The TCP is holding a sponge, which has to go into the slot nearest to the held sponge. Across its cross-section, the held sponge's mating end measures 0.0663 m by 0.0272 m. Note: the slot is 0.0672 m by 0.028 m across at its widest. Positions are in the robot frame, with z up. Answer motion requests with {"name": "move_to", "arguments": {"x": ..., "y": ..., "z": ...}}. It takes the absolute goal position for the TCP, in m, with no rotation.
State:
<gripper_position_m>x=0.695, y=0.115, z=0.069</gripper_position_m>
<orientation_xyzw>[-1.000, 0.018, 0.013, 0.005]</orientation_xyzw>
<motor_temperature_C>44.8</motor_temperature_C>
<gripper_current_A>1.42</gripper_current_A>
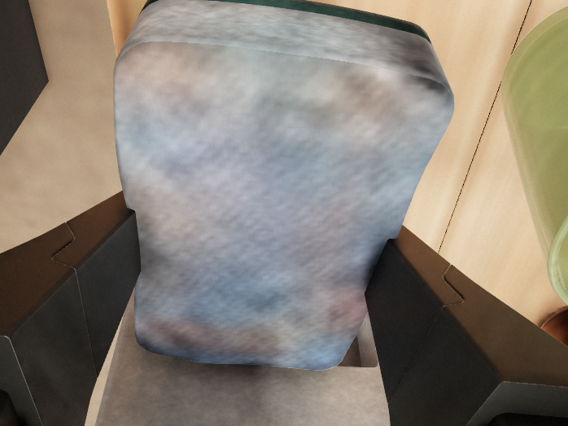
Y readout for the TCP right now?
0.115 m
